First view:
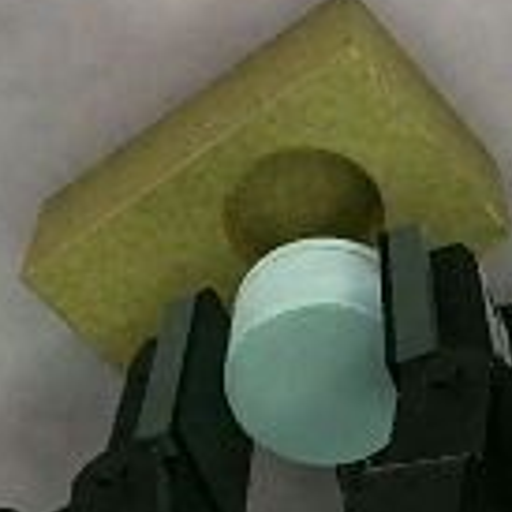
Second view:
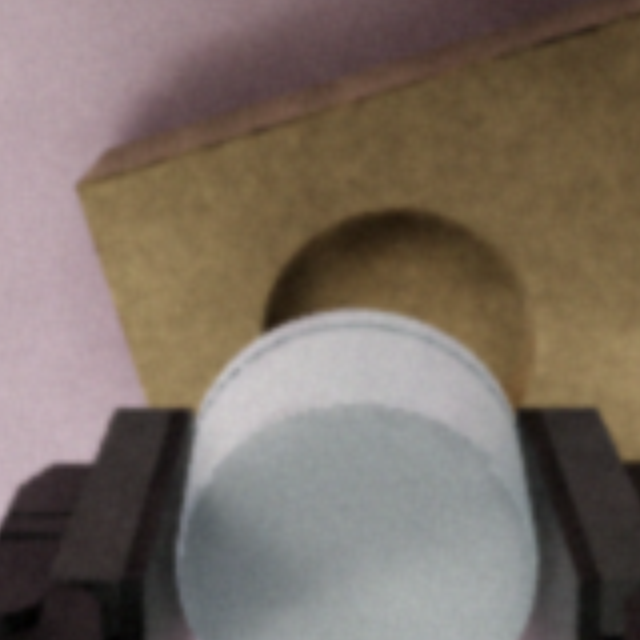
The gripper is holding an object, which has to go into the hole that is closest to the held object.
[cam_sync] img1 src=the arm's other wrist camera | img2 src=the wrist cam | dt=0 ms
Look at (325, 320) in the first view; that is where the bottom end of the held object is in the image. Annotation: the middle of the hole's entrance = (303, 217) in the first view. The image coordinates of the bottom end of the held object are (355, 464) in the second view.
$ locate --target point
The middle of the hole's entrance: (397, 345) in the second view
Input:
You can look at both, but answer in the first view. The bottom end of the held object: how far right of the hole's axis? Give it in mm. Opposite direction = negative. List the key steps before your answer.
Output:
Leading end at (325, 320), hole at (303, 217)
Gap along the axis ≈ 35.3 mm
Pushed straight in, it lands at (324, 202)
Its miss has a component of 21.1 px right
Scale that way ≈ 5.42 px/mm
Offset = 21.1 / 5.42 = 3.9 mm
Answer: 3.9
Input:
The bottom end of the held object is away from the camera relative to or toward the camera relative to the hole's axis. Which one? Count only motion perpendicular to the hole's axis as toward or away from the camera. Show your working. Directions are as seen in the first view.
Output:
The first view: leading end at (325, 320), hole at (303, 217)
The second view: leading end at (355, 464), hole at (397, 345)
Let g be the gap along the axis, d the offset away from the first view's camera, and s the offset to the right in the first view
s ≈ 3.9 mm
In the first view it looks 16.4 mm out along the axis: 0.54 g + 0.84 d - 0.01 s = 16.4
In the second view it looks 10.1 mm out along the axis: 0.26 g - 0.86 d - 0.44 s = 10.1
Solving: g = 35.2 mm, d = -3.1 mm
Answer: Toward
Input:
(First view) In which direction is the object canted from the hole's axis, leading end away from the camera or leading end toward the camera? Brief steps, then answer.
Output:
Leading end at (325, 320)
10 mm back along its center line: (323, 352)
If it were straight, that would be at (326, 360)
The difference has a component of 6.7 px toward the camera
At about 5.19 px/mm, that's 6.7 / 5.19 = 1.3 mm
Its rear end leans asin(1.3 / 10) = 7° that way, so its leading end points away from the camera
Answer: Away
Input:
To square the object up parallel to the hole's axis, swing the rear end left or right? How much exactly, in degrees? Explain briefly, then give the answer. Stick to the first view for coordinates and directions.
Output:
Leading end at (325, 320)
10 mm back along its center line: (323, 352)
If it were straight, that would be at (326, 360)
The difference has a component of 3.1 px left
At about 6.49 px/mm, that's 3.1 / 6.49 = 0.5 mm
Its rear end leans asin(0.5 / 10) = 3° that way, so its leading end points right
Answer: Right, 3°
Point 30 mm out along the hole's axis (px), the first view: (301, 316)
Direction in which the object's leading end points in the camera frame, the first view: [0.07, -0.33, 0.94]
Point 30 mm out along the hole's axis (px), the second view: (407, 428)
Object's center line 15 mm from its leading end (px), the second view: (356, 547)
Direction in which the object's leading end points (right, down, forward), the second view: [0.01, -0.24, 0.97]
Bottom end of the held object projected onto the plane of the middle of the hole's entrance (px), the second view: (354, 359)
